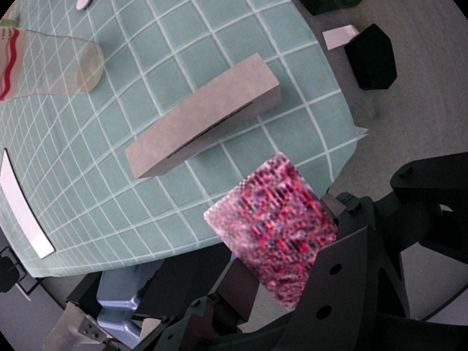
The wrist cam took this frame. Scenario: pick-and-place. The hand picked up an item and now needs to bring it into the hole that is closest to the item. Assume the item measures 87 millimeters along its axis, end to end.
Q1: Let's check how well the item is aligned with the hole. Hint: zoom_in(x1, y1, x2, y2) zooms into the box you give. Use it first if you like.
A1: zoom_in(120, 50, 410, 340)
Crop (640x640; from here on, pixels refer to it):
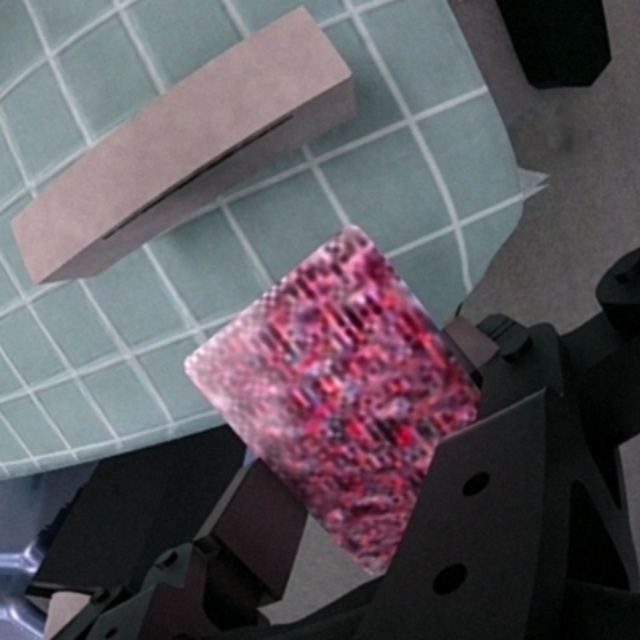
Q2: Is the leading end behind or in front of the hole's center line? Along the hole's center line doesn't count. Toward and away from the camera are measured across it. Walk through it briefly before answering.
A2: Leading end at (260, 297), hole at (189, 180)
Gap along the axis ≈ 32.5 mm
Pushed straight in, it lands at (199, 180)
Its miss has a component of 4.1 px away from the viewer
Scale that way ≈ 1.28 px/mm
Offset = 4.1 / 1.28 = 3.2 mm
So: behind
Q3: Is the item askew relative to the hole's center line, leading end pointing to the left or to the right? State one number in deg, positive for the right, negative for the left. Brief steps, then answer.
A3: Leading end at (260, 297)
50 mm back along its center line: (385, 448)
If it were straight, that would be at (351, 471)
The difference has a component of 40.7 px to the right
At about 3.96 px/mm, that's 40.7 / 3.96 = 10.3 mm
Its back end leans asin(10.3 / 50) = 12° that way, so its leading end points to the left
So: -12
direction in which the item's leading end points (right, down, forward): [-0.64, -0.77, 0.06]
